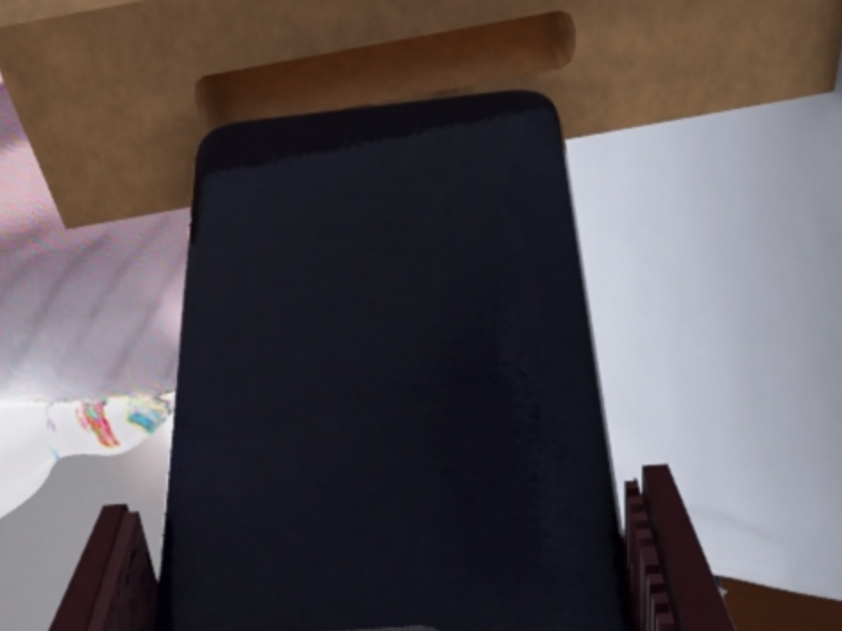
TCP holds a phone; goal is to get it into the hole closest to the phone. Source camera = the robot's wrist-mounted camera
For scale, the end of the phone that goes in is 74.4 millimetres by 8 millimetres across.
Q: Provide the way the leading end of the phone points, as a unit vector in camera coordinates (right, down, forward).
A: [-0.01, -0.83, 0.56]

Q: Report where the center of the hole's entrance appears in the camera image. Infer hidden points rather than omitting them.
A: [384, 72]

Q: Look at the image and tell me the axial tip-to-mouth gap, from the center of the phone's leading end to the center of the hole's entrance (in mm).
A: 10 mm

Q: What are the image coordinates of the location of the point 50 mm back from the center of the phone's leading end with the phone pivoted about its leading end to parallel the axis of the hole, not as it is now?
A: [404, 278]

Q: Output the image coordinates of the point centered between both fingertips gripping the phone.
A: [386, 544]

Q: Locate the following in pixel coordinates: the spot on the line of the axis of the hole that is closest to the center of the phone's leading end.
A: [390, 101]

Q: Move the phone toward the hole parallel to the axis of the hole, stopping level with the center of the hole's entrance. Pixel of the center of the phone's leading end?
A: [369, 85]

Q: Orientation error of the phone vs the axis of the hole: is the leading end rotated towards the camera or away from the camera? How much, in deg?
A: towards, 6°

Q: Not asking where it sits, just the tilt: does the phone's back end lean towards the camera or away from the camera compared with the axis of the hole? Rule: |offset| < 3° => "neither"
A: away

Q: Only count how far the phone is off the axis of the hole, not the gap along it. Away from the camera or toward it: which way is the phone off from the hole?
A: away

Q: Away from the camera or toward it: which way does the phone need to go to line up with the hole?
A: toward

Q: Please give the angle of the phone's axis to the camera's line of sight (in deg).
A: 42°

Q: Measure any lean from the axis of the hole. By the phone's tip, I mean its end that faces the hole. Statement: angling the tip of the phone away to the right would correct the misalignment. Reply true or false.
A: false

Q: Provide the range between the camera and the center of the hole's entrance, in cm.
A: 27.6 cm

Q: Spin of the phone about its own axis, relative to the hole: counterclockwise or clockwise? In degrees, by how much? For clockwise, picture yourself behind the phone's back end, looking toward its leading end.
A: 0°

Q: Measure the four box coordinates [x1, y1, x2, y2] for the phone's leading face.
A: [213, 82, 537, 145]

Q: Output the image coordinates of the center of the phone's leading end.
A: [374, 114]

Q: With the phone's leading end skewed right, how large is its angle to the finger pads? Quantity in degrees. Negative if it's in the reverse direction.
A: 0
